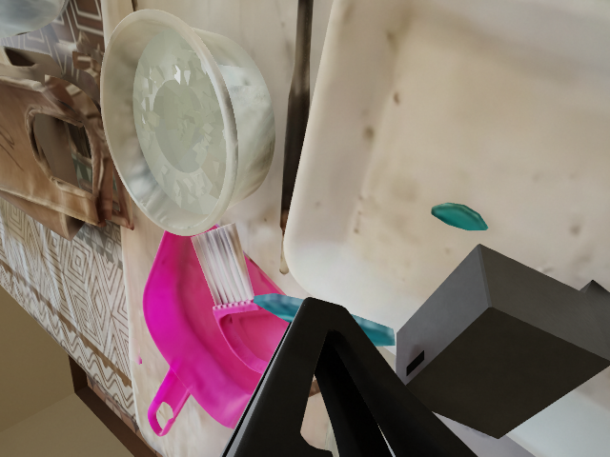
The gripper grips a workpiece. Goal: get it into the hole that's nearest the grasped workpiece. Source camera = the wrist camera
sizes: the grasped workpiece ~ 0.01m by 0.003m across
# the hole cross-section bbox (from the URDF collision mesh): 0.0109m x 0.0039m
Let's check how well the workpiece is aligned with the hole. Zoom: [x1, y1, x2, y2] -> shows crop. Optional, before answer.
[350, 310, 450, 410]
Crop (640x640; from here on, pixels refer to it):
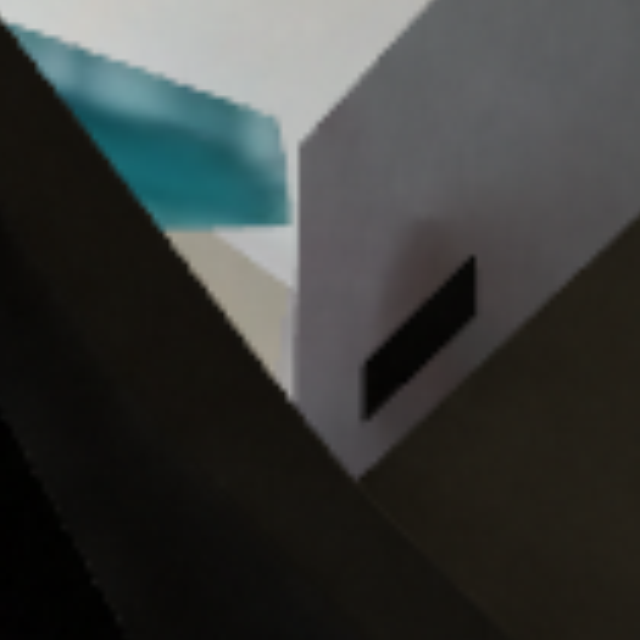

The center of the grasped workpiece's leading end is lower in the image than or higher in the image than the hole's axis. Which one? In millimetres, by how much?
4.2 mm higher

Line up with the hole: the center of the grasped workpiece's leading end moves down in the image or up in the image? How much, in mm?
4.2 mm down

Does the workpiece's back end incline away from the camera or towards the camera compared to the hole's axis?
towards

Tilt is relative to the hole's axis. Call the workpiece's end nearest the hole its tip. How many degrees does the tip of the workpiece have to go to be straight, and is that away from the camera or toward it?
6.6°, toward the camera

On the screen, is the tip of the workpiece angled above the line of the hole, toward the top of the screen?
Yes

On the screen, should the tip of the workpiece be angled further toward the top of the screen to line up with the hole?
No

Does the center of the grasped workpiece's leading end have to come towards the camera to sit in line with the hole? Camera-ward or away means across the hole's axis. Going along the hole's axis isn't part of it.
yes

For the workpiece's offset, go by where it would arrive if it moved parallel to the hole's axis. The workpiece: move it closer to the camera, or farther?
Closer

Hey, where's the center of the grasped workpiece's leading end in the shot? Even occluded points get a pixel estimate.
(294, 196)

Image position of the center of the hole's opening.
(418, 339)

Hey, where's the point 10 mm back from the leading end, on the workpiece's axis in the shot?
(128, 145)

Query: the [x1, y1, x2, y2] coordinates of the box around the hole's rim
[362, 251, 477, 425]

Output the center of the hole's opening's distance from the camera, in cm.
16.4 cm

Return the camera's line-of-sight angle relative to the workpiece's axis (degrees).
61.8

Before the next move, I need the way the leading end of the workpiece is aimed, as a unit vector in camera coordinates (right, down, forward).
[0.92, 0.32, 0.24]

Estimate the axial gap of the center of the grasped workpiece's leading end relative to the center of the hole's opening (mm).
6.3

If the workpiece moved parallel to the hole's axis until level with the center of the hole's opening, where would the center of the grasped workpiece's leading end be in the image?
(397, 241)

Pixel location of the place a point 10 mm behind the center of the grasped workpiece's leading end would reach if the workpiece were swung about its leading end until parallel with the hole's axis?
(127, 123)

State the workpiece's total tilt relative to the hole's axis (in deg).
8.9
